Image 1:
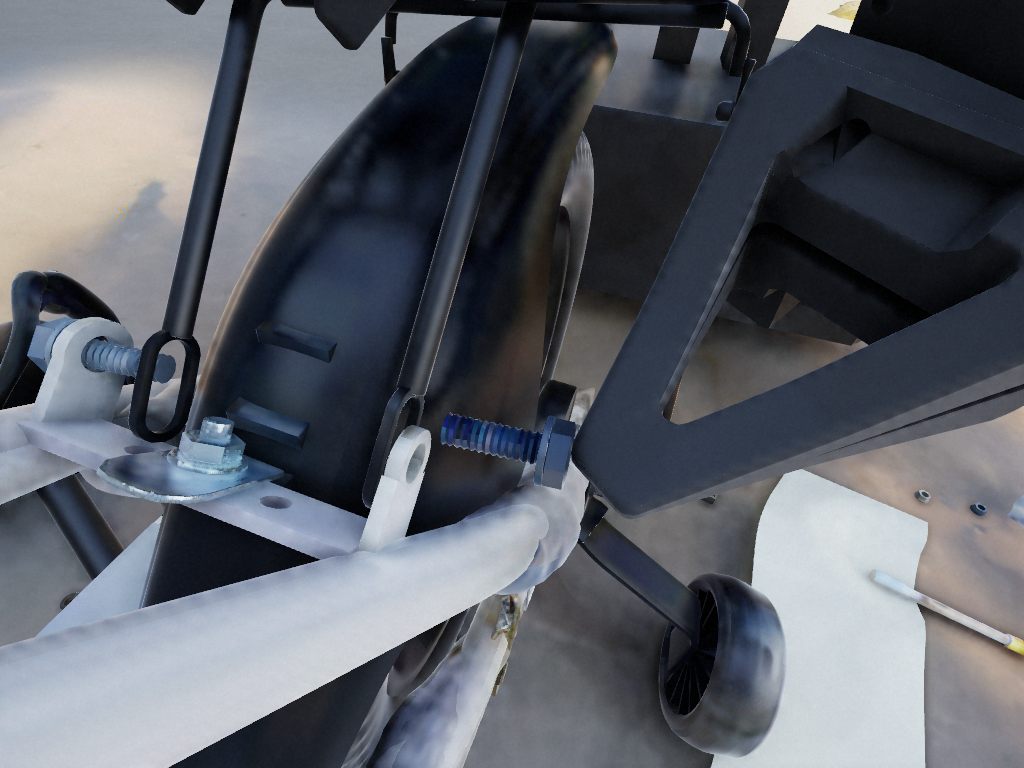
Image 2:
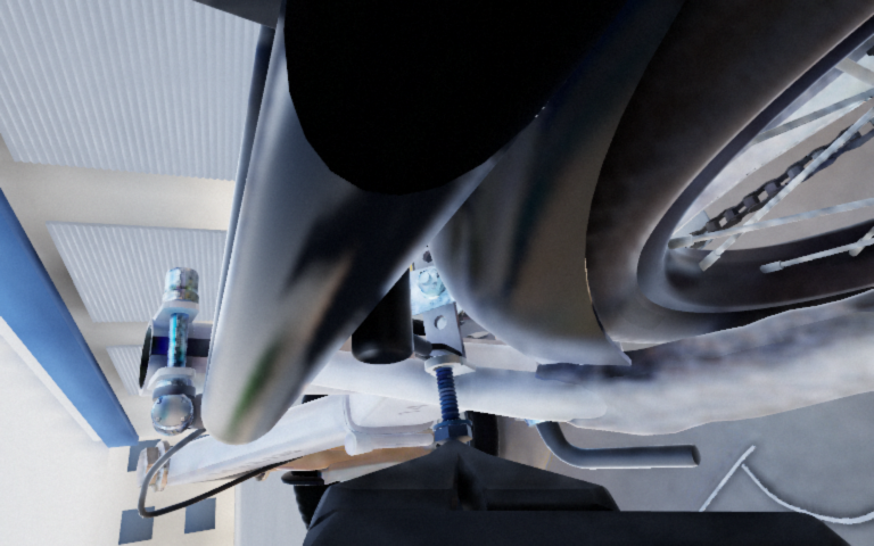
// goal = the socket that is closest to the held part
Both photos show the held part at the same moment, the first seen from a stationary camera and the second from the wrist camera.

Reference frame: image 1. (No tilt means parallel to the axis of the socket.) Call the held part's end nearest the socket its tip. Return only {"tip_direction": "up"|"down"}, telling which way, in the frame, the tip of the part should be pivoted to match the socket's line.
{"tip_direction": "up"}
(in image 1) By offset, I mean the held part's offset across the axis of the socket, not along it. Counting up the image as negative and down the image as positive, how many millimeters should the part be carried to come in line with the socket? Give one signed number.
+7.3 mm
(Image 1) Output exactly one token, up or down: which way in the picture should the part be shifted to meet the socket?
down
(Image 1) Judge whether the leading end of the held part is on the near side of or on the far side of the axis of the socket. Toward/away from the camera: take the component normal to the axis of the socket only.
Far side
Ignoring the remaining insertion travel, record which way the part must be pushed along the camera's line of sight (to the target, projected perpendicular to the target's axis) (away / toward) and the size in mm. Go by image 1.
Toward, 1.4 mm
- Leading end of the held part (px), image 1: (446,428)
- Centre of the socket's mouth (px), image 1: (416,463)
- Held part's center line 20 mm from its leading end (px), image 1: (558,453)
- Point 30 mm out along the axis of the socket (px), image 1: (587,519)
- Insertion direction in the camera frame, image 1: [-0.95, -0.27, 0.18]
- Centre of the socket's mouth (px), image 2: (443,368)
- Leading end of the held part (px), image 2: (443,370)
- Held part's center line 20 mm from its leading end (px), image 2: (453,434)
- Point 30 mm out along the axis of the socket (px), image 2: (458,463)
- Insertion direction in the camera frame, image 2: [-0.14, -0.89, 0.44]
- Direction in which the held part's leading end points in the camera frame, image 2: [-0.14, -0.85, 0.51]
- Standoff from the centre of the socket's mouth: 2.7 mm
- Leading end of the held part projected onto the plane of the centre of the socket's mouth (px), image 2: (442,362)
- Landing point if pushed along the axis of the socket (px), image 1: (432,423)
